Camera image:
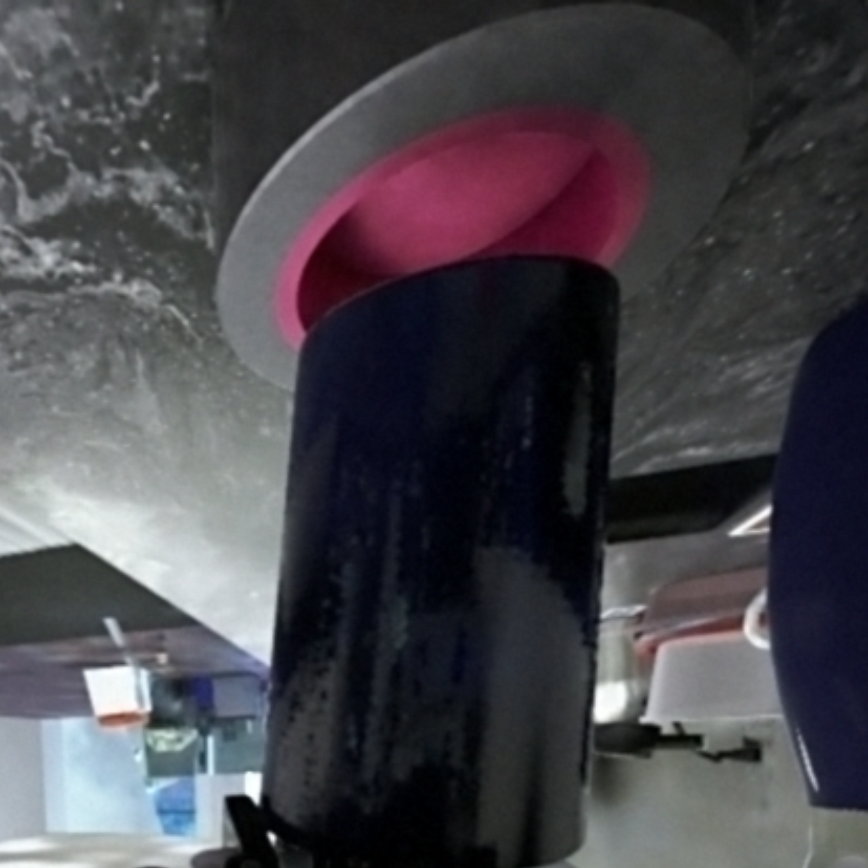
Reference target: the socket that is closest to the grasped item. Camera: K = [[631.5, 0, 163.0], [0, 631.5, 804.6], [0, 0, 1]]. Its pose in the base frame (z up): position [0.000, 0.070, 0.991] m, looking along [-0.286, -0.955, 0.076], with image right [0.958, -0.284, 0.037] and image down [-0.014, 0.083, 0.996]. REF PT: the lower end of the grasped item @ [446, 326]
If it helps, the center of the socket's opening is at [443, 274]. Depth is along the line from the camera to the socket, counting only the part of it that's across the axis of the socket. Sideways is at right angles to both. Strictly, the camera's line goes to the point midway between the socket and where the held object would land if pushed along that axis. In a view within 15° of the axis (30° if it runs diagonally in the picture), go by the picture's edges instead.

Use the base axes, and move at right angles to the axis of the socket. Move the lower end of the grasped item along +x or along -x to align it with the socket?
+x
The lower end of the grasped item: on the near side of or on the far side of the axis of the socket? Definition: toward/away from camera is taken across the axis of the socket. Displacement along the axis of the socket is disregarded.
near side
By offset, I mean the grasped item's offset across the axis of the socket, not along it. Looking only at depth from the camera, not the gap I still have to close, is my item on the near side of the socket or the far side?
It's on the near side.
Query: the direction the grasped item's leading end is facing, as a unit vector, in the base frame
[0.06, 0.21, -0.98]
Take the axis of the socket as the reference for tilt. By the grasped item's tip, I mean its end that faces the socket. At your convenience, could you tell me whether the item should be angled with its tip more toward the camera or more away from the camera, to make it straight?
Away
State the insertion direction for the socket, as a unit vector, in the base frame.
[0.00, 0.00, -1.00]
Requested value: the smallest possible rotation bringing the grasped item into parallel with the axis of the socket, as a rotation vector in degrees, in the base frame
[-12, 3, 0]
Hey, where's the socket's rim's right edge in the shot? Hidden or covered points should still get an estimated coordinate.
[617, 219]
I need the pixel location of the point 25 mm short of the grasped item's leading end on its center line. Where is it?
[435, 460]
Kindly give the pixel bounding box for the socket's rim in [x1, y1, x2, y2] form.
[295, 132, 620, 364]
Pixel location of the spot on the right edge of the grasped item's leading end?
[618, 293]
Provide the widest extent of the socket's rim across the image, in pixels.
349
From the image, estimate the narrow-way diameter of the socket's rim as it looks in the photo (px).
190
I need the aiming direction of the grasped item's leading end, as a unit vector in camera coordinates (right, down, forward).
[-0.04, -0.96, -0.29]
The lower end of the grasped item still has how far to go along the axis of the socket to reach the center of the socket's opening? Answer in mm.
21 mm
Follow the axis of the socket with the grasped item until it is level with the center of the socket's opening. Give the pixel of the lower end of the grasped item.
[446, 218]
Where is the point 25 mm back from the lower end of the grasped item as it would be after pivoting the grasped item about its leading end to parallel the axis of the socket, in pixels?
[446, 451]
